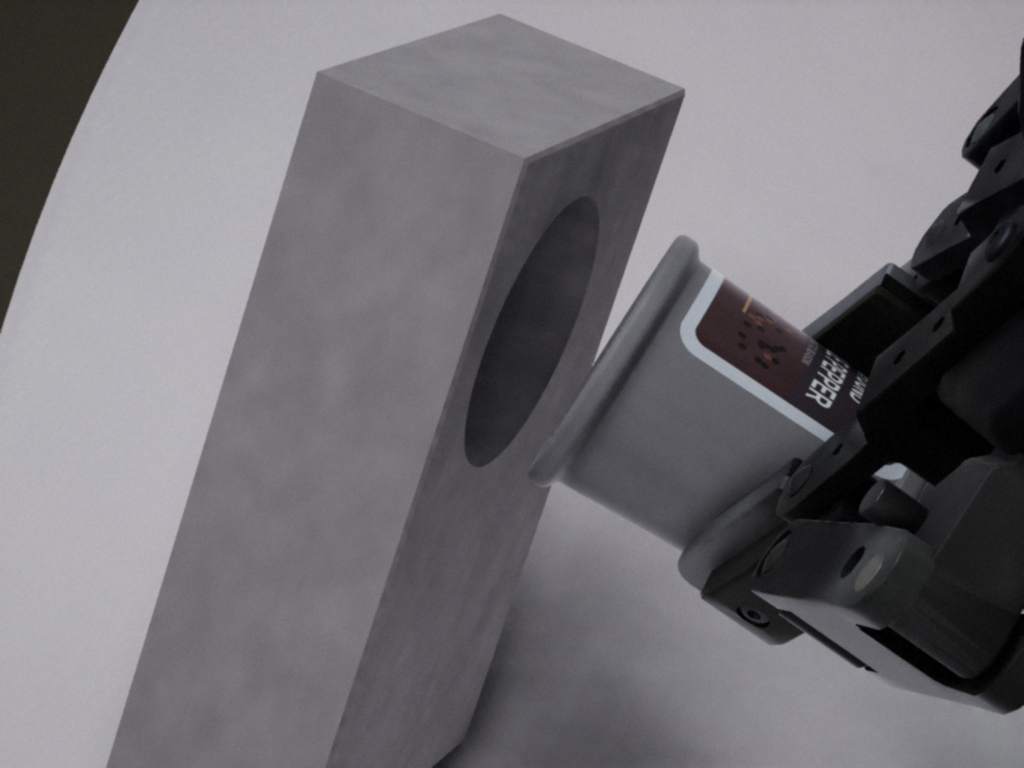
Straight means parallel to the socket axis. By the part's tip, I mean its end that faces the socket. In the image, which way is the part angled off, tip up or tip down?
Tip up
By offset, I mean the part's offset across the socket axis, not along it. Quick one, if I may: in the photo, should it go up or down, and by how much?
Down, 1.3 mm
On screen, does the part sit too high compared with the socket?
Yes
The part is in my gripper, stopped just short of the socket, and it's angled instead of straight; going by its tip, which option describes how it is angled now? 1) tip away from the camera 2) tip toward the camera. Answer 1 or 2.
2
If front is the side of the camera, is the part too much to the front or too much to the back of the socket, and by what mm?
Too much to the front, 2.8 mm.
